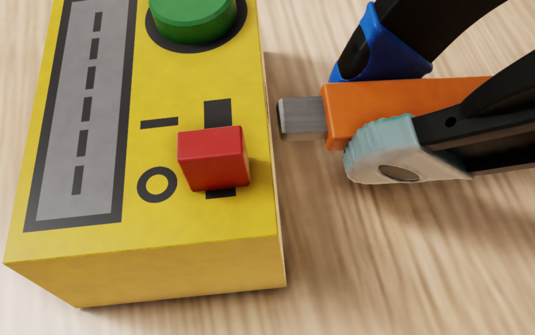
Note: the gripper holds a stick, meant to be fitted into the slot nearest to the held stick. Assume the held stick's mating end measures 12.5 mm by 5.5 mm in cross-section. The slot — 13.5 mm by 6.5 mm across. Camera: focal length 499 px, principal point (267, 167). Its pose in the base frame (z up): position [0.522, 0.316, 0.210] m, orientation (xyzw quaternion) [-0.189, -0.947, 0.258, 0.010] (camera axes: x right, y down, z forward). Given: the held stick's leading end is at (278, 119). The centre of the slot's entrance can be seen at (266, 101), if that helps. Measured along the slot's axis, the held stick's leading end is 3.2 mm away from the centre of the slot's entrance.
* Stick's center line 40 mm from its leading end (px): (404, 112)
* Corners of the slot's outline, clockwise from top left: (263, 76), (265, 91), (269, 127), (267, 113)
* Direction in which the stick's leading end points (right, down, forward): [-0.99, 0.07, -0.12]
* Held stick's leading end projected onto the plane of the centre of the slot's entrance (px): (268, 121)

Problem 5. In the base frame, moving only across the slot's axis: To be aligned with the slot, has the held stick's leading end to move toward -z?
Yes

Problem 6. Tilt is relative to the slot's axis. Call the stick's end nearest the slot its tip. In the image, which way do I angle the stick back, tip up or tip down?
Tip down

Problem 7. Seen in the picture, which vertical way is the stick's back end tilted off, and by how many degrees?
Down, 3°

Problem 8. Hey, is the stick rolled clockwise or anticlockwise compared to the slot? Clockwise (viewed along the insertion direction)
Anticlockwise

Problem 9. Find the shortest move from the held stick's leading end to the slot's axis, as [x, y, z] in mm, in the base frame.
[-3.1, -10.4, -4.5]

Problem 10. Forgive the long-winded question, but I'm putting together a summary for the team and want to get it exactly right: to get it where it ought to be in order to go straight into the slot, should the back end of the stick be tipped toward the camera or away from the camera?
Toward

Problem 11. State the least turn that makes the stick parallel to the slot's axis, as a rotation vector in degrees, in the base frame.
[3, 8, -2]

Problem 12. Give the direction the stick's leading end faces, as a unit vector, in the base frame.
[0.96, -0.25, 0.15]

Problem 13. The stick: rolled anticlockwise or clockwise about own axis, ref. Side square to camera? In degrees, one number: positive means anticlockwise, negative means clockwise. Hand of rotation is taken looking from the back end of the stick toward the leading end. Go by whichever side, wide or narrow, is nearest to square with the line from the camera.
-27
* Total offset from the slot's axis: 11.8 mm
